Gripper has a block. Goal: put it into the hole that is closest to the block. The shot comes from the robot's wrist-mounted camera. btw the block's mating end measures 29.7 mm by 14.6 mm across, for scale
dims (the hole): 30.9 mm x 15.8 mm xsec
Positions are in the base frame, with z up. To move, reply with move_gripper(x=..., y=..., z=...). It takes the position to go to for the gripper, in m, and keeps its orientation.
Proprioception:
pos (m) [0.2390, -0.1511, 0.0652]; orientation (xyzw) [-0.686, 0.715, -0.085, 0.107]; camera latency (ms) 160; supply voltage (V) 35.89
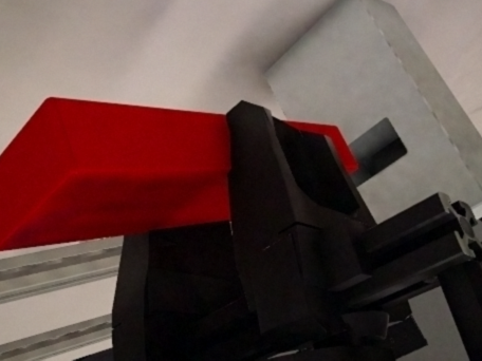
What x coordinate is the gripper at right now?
0.2390 m

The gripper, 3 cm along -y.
move_gripper(x=0.2390, y=-0.1811, z=0.0652)
